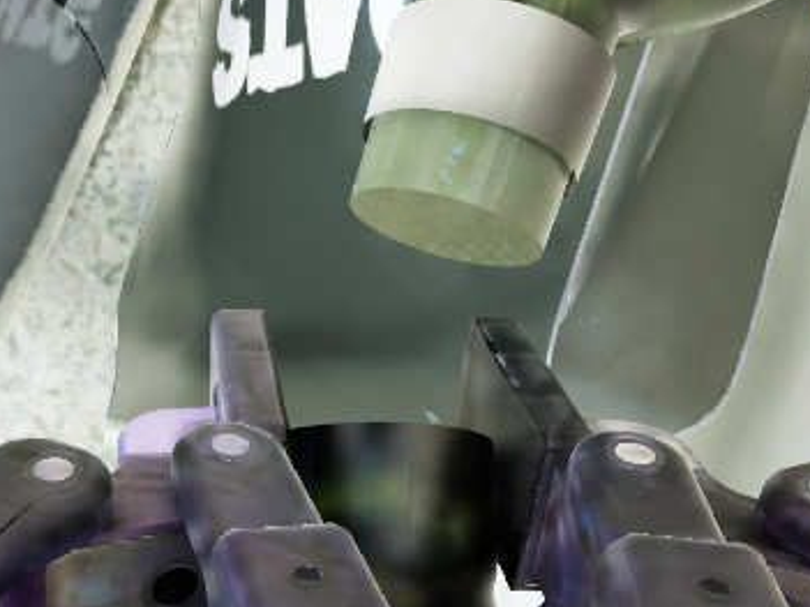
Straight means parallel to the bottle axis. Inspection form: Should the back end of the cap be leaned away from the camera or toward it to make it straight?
The back end should be leaned 5° away from the camera.

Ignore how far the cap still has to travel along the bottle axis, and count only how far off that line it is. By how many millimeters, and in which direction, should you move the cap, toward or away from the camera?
5.4 mm away from the camera

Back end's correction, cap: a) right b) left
b

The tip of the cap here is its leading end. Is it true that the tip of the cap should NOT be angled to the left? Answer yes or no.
yes
